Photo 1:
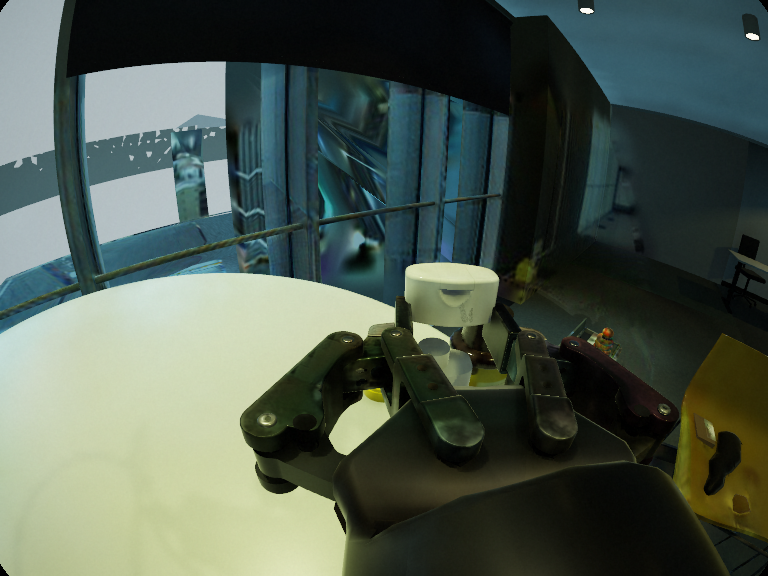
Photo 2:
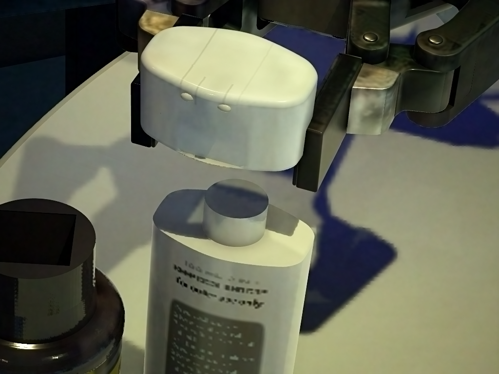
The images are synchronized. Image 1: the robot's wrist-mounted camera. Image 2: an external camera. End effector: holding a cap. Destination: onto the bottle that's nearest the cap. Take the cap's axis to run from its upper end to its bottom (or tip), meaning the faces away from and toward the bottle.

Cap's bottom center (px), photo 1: (448, 313)
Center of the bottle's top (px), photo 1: (434, 346)
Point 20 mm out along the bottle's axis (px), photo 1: (437, 314)
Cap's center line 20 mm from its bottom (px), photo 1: (452, 277)
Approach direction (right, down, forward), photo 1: [-0.01, 0.91, 0.41]
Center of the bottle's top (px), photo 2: (236, 198)
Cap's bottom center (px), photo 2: (224, 130)
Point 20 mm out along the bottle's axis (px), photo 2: (242, 141)
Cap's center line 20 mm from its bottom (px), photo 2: (228, 71)
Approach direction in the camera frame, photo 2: [-0.09, 0.78, 0.62]
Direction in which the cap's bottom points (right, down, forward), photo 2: [-0.06, 0.75, 0.66]
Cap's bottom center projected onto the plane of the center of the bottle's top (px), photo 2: (219, 190)
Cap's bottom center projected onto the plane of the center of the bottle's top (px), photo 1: (444, 347)

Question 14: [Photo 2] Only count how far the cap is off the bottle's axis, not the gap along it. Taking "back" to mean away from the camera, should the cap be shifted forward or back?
forward

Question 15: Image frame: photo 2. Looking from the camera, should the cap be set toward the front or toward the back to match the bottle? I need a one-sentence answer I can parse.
It should be set toward the front.

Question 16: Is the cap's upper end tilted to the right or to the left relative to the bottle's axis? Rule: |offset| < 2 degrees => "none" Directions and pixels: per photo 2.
none

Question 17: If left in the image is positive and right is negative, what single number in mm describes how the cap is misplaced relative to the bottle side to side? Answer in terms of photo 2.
+5.1 mm

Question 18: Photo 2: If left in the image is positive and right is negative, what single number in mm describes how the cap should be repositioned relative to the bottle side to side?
-5.1 mm

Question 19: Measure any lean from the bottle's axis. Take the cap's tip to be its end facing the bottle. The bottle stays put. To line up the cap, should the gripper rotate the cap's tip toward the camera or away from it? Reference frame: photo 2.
Rotate the tip 3° toward the camera.

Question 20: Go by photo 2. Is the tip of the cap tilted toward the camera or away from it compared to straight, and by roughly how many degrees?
Away from the camera, 3°

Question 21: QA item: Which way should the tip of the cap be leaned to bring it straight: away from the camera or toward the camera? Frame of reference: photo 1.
The tip should be leaned 4° away from the camera.

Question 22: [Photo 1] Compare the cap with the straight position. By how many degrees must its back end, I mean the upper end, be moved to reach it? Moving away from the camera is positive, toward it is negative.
-4°
